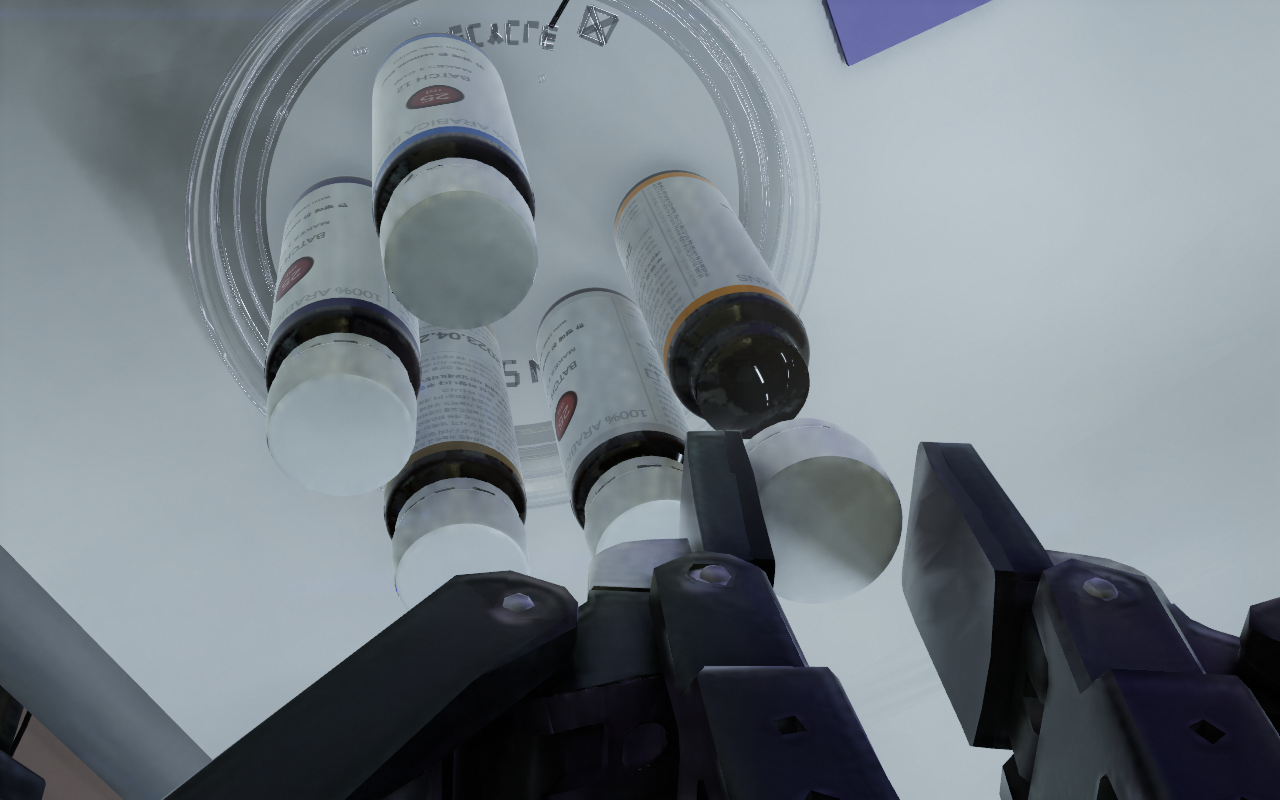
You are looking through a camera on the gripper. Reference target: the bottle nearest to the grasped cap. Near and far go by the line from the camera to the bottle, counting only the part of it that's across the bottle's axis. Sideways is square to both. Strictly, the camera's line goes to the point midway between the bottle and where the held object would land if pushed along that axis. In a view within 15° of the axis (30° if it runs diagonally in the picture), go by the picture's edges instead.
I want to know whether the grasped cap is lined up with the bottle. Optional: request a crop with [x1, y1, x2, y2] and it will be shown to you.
[530, 180, 1000, 650]
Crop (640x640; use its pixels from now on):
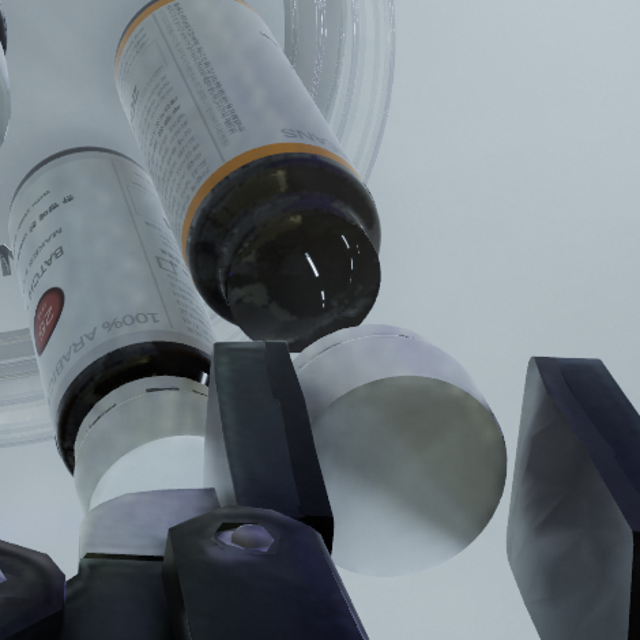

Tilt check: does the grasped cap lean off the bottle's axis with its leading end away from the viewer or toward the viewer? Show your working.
Leading end at (365, 419)
10 mm back along its center line: (389, 463)
If it were straight, that would be at (394, 477)
The difference has a component of 14.3 px toward the viewer
At about 8.16 px/mm, that's 14.3 / 8.16 = 1.8 mm
Its back end leans asin(1.8 / 10) = 10° that way, so its leading end points away from the viewer
=> Away

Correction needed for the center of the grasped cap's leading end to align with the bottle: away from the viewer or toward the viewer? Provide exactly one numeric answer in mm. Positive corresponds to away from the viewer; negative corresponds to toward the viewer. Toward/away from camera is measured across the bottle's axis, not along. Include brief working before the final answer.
Leading end at (365, 419), bottle at (305, 286)
Gap along the axis ≈ 32.4 mm
Pushed straight on, it lands at (288, 263)
Its miss has a component of 28.2 px toward the viewer
Scale that way ≈ 7.24 px/mm
Offset = 28.2 / 7.24 = 3.9 mm
=> 3.9

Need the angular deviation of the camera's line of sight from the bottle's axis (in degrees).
33

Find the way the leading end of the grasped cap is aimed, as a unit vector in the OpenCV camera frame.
[-0.11, -0.35, 0.93]

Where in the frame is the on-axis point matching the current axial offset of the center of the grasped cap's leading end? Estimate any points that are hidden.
(384, 444)
